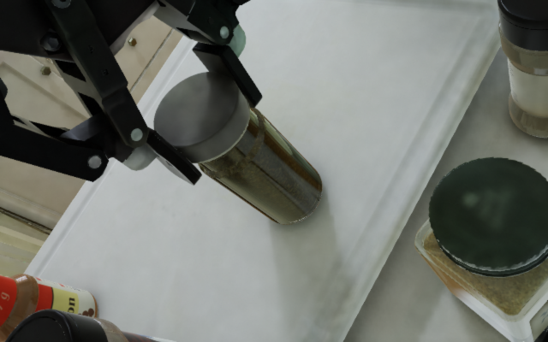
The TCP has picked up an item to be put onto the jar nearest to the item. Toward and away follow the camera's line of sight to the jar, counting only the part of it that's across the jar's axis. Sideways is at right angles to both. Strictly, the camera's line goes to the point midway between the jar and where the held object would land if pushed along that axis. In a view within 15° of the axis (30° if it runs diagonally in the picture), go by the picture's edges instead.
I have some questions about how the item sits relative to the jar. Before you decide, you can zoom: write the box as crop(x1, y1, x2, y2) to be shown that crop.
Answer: crop(160, 90, 290, 220)
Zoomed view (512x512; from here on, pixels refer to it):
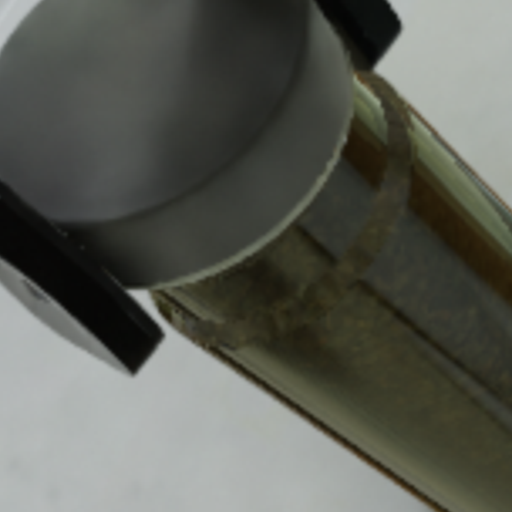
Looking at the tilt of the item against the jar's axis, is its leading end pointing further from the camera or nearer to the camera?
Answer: further
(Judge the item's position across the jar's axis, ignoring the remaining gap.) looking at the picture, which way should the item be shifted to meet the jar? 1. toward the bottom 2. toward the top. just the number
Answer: 2
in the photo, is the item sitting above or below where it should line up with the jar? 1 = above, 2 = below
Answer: 2
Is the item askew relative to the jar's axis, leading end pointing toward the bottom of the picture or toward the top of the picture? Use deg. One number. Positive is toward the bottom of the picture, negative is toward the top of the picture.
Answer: 8
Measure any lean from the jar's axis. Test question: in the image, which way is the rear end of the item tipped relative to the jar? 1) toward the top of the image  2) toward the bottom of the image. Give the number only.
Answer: 1
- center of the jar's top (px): (217, 151)
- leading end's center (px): (187, 135)
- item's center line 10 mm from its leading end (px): (149, 87)
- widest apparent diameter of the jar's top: 307 px
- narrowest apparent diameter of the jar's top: 202 px
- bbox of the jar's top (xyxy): [96, 20, 349, 290]
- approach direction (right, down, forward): [0.48, 0.43, 0.76]
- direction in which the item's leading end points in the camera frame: [0.33, 0.49, 0.81]
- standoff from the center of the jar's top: 0.0056 m
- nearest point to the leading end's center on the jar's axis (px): (190, 128)
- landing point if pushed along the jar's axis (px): (214, 158)
